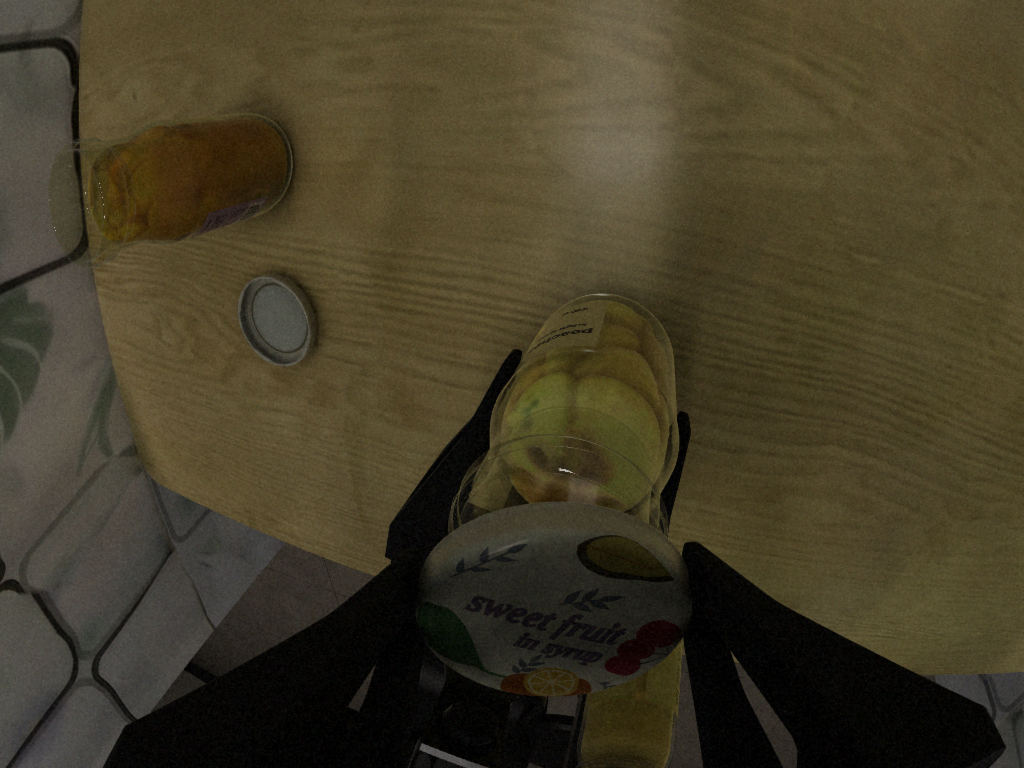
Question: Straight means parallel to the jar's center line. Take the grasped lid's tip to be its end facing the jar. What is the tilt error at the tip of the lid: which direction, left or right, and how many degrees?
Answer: Left, 12°
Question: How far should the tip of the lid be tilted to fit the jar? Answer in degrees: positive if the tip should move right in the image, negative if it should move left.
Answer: +12°
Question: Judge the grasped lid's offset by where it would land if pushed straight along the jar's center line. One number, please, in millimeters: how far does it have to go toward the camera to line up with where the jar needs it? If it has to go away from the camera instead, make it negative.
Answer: -1 mm
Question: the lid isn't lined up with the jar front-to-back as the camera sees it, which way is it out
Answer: forward, toward the camera
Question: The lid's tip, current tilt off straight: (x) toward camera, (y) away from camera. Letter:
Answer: y
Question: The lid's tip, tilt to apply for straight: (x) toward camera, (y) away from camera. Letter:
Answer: x
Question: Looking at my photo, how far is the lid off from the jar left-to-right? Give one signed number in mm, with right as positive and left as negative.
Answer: +3 mm
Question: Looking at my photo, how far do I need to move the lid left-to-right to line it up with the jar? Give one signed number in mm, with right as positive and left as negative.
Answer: -3 mm
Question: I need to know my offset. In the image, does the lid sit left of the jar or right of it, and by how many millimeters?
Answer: Right of it, 3 mm
